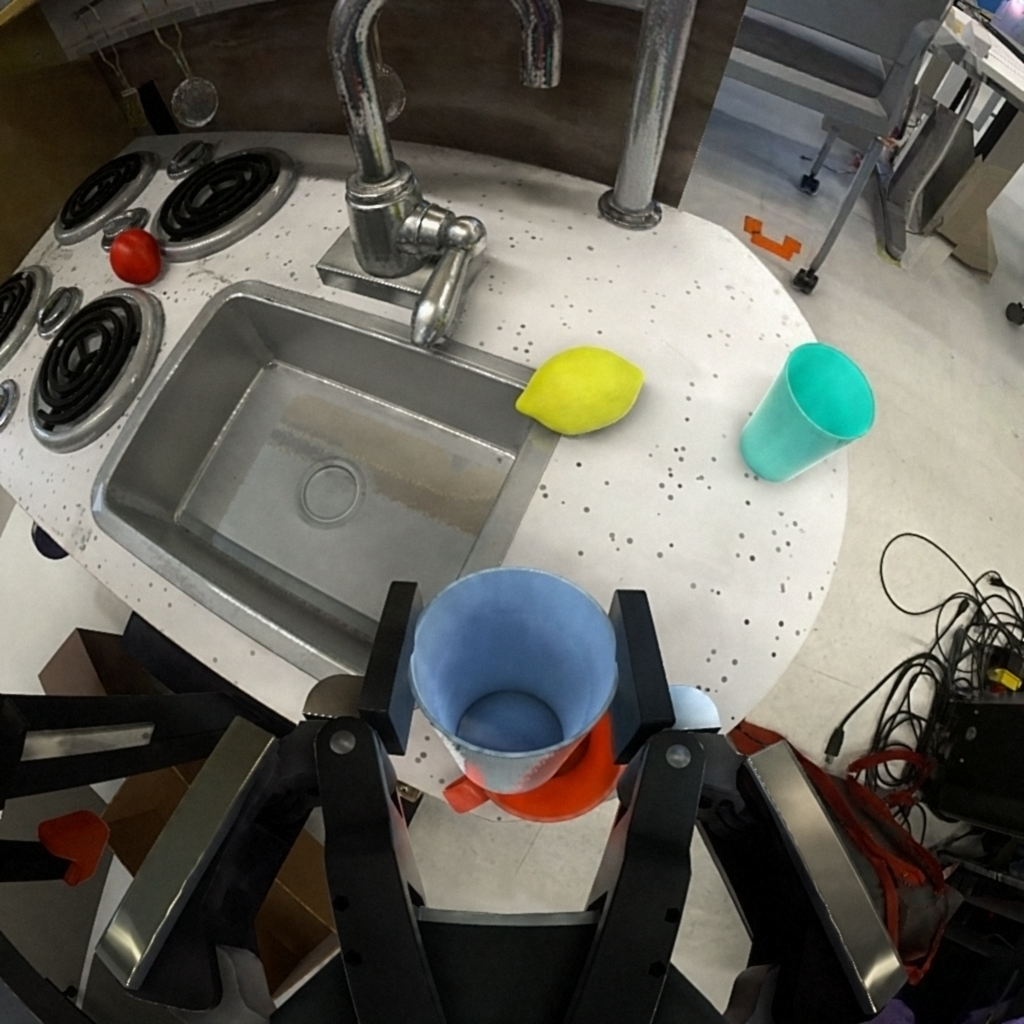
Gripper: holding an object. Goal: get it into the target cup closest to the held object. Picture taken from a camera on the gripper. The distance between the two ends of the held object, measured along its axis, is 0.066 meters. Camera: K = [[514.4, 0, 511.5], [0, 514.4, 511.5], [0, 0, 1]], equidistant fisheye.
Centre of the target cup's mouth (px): (549, 748)
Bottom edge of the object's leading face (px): (509, 794)
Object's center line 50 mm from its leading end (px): (512, 680)
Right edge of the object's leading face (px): (566, 740)
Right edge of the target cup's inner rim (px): (623, 745)
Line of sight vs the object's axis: 18°
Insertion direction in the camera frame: [0.01, 0.29, 0.96]

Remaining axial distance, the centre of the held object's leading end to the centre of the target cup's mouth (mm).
Can't tell exactly when looking along the axis: about 5 to 25 mm. A side view would help.
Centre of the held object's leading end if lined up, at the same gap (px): (552, 755)
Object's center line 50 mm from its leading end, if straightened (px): (506, 770)
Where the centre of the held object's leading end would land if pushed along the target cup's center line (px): (509, 734)

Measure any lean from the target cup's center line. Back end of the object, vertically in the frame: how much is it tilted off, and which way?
26°, up

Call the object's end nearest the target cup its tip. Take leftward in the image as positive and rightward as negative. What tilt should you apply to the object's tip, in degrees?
-2°

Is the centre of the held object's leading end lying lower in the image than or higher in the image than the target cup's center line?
Higher

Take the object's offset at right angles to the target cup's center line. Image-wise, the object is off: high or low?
High
